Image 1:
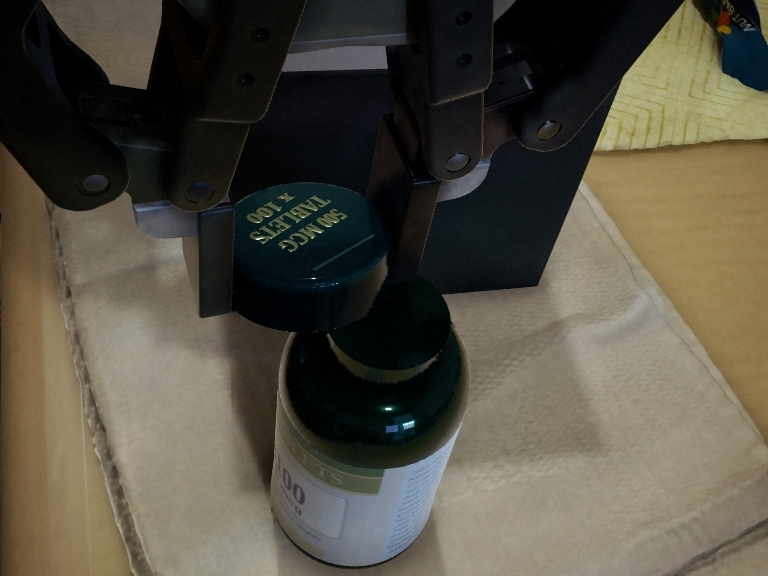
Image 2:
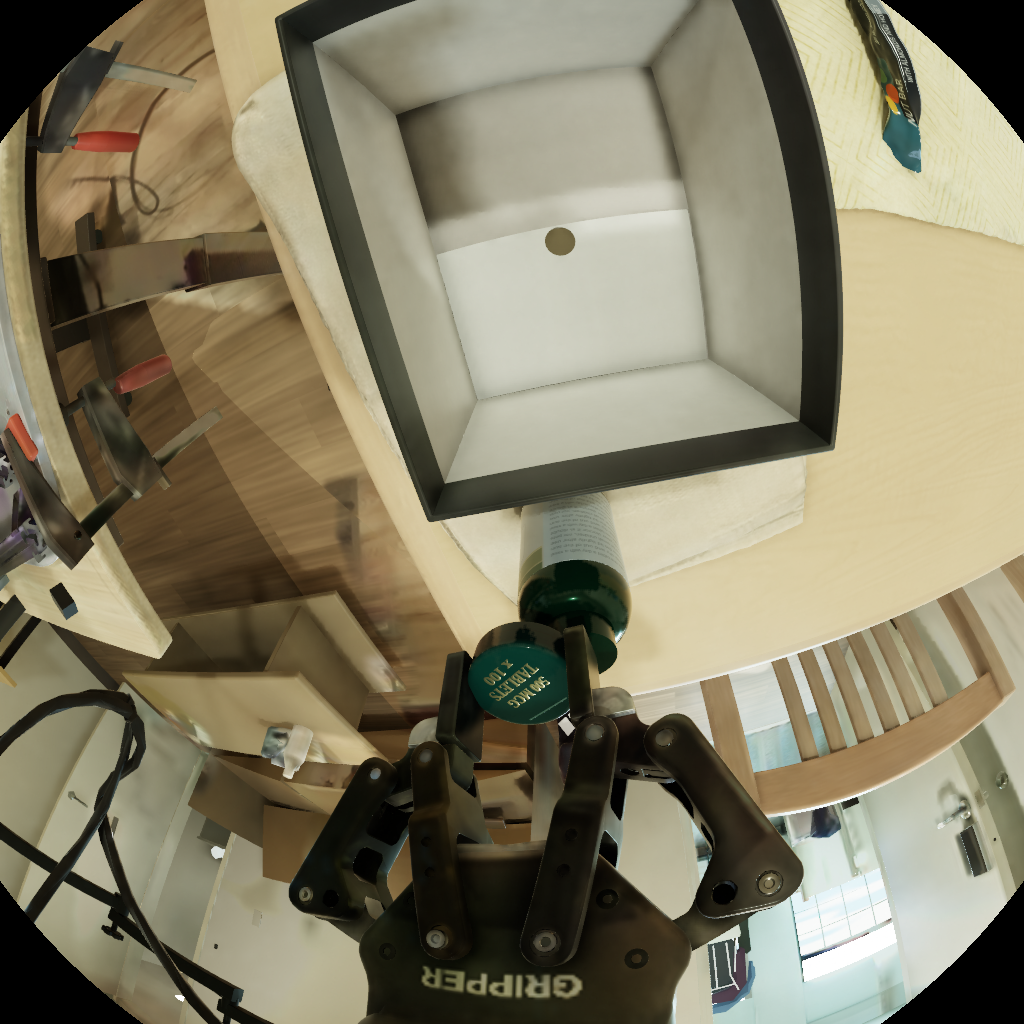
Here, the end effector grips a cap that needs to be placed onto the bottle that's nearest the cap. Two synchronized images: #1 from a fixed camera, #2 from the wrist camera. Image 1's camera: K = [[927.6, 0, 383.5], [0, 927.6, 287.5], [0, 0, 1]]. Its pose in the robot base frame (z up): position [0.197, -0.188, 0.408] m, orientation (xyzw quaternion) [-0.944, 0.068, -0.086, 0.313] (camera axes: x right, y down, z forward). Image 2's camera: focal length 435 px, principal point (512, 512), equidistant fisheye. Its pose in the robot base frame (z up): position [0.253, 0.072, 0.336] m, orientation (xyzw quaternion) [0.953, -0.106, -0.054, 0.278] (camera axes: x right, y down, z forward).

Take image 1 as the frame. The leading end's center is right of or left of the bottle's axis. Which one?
left
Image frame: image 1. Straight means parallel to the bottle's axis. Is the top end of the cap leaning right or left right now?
Left
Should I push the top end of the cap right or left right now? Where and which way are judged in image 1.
Right
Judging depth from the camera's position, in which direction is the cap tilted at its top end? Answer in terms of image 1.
Away from the camera's position
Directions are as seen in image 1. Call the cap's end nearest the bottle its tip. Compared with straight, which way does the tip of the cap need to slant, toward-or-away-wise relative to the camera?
Away from the camera
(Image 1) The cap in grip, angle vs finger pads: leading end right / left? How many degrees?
right, 2.1°
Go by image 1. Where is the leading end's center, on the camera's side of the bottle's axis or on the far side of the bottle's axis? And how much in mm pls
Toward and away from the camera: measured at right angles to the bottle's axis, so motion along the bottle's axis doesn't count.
far side, 2.9 mm
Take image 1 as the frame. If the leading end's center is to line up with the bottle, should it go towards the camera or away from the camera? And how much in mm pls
towards, 2.9 mm
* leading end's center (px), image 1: (306, 276)
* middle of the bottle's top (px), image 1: (388, 315)
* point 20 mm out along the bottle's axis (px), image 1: (399, 263)
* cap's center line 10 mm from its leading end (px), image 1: (305, 242)
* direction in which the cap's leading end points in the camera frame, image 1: [-0.03, 0.77, 0.64]
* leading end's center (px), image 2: (527, 664)
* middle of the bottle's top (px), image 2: (579, 657)
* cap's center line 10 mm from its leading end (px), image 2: (523, 681)
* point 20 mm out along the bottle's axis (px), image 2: (582, 699)
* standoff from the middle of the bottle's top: 6.6 mm
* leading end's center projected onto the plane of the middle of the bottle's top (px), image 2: (527, 650)
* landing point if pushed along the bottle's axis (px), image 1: (304, 293)
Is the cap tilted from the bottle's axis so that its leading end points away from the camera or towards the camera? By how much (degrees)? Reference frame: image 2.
away, 13.2°
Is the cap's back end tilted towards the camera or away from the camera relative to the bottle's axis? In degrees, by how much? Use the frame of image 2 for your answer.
towards, 13.2°
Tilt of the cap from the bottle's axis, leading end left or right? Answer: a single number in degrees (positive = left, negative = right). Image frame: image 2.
-4.6
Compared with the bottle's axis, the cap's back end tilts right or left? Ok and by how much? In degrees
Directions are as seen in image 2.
left, 4.6°
